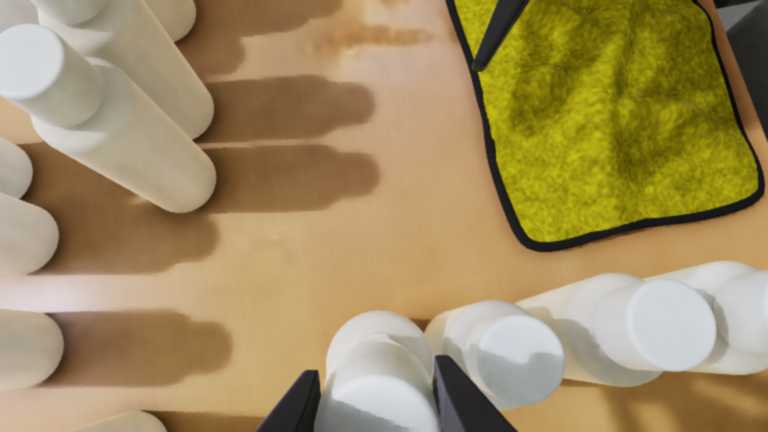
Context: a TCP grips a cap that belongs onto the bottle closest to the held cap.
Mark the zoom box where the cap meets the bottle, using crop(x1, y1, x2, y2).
crop(290, 262, 460, 432)
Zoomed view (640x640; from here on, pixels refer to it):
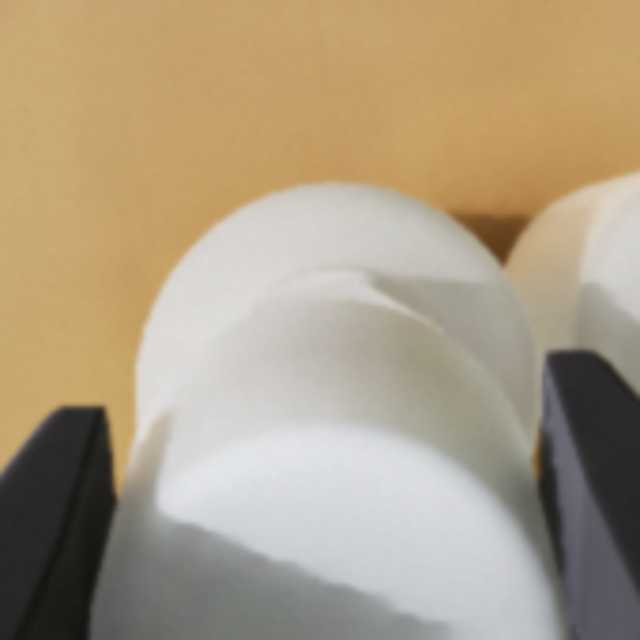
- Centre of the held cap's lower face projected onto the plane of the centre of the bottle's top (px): [333, 457]

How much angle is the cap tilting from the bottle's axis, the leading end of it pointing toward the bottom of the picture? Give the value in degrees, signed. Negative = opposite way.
-15

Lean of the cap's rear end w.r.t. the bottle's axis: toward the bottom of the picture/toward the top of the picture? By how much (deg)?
Down, 15°

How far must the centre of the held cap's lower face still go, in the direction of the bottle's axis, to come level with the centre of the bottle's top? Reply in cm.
Unclear when looking along the axis: about 2.10 to 3.70 cm. A look from the side would help.
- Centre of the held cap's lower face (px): [330, 499]
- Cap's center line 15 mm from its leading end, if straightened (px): [327, 533]

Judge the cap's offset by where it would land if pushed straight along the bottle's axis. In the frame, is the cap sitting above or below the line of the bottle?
Below
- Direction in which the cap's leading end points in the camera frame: [-0.01, -0.04, 1.00]
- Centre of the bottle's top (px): [337, 415]
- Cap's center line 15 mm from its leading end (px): [329, 607]
